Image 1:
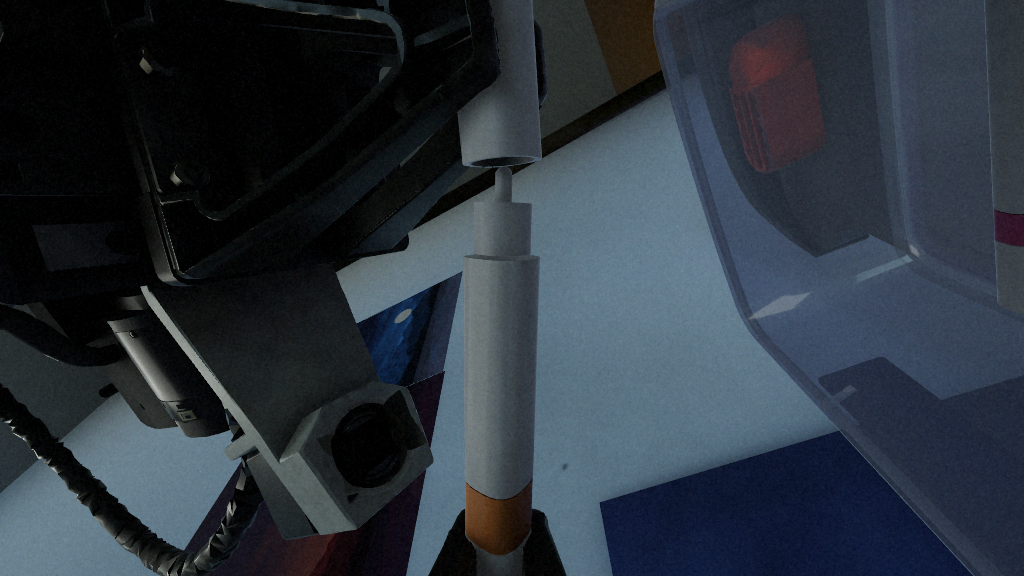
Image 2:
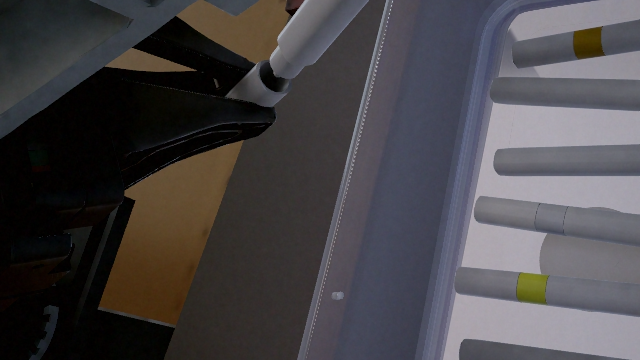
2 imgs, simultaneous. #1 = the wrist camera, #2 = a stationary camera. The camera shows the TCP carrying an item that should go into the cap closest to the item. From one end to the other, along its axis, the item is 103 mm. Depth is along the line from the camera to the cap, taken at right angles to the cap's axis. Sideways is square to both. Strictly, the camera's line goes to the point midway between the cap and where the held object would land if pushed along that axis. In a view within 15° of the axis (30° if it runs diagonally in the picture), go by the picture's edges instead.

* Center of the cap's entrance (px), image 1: [502, 161]
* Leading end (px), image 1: [503, 166]
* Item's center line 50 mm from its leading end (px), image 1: [500, 428]
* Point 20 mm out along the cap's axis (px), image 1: [511, 274]
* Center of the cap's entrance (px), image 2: [274, 76]
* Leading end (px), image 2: [276, 75]
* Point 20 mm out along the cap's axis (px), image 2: [307, 46]
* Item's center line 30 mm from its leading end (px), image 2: [319, 21]
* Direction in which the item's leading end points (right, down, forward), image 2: [-0.47, 0.40, 0.79]
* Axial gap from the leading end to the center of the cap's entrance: 1 mm
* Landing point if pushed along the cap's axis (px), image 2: [274, 76]
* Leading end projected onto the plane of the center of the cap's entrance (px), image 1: [503, 161]
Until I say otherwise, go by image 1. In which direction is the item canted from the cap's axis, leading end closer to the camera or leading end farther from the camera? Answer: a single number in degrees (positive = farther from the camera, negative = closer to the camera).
1
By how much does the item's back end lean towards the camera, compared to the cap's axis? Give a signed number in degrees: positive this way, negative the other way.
1
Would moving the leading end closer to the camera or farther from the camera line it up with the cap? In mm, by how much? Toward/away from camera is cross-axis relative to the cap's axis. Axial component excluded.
0 mm
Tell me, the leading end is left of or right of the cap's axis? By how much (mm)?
0 mm
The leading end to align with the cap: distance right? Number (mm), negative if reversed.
0
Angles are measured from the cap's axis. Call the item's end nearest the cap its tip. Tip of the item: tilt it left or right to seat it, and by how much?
Left by 6°
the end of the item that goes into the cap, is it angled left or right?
right
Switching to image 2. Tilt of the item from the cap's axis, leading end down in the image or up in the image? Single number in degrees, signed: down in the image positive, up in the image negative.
5
